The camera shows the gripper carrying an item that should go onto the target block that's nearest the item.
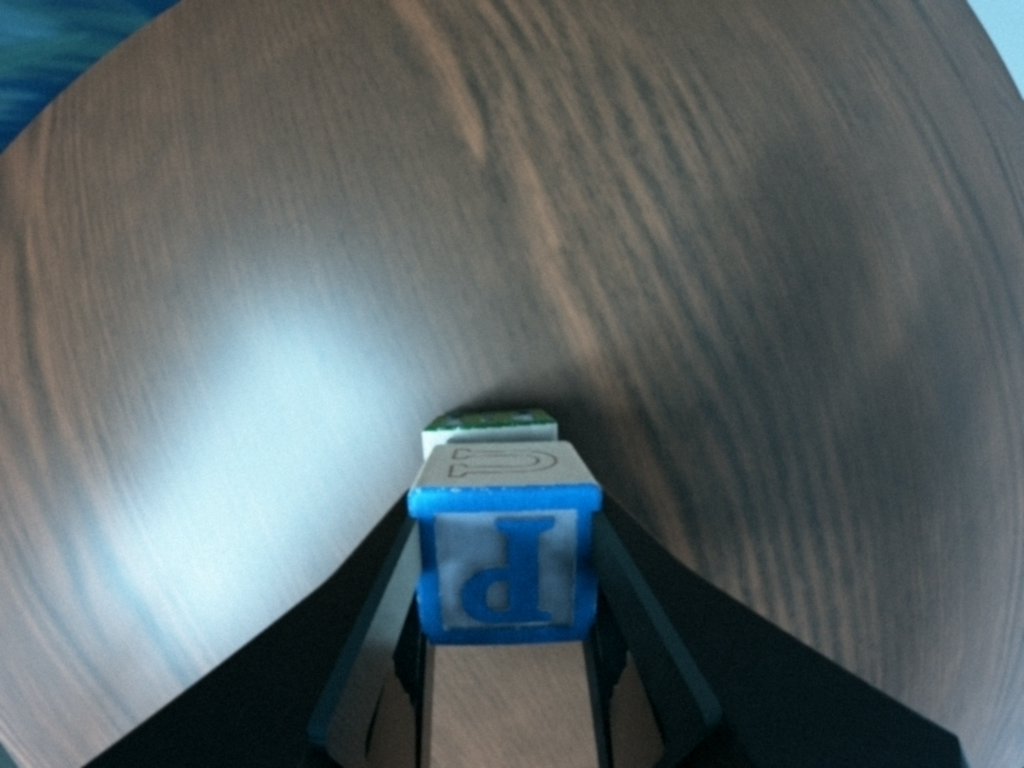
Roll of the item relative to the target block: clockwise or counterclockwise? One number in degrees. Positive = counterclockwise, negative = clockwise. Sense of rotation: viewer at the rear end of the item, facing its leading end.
-3

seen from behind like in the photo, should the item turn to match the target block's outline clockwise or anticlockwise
anticlockwise

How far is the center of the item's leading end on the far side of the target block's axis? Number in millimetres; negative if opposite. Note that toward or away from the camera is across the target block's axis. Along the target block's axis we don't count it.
+3.4

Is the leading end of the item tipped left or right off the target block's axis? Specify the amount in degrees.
0°

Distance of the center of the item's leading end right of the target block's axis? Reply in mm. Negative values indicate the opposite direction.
+1.8

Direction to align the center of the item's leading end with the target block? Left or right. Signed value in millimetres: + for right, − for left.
-1.8

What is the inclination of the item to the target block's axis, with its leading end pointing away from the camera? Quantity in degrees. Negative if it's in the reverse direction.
-4
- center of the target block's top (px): (493, 491)
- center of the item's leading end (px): (502, 508)
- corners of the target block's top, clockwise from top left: (421, 428), (556, 419), (562, 548), (434, 557)
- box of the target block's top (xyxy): [421, 419, 562, 557]
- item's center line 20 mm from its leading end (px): (505, 547)

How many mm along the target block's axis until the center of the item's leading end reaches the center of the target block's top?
Unclear when looking along the axis: roughly 1 to 13 mm. A look from the side would help.
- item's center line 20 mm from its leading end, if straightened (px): (505, 539)
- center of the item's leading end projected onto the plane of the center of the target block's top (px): (502, 504)
